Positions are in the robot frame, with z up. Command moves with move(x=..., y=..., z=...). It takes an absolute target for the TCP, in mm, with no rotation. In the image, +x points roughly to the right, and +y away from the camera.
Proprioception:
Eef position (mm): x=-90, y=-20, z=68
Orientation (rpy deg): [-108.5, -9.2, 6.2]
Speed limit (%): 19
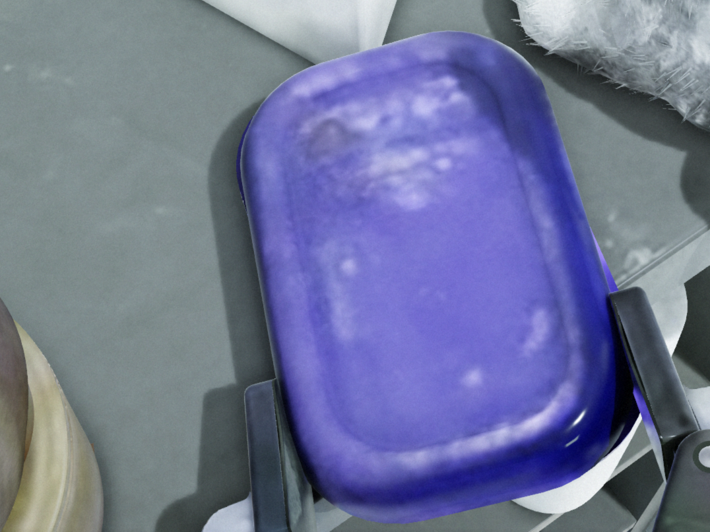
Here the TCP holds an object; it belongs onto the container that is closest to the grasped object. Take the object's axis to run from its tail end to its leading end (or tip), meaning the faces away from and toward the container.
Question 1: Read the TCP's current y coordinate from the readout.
-20 mm
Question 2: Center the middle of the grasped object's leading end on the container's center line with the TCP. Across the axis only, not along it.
move(x=-88, y=-16, z=68)
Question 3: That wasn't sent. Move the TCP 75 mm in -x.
move(x=-165, y=-20, z=68)
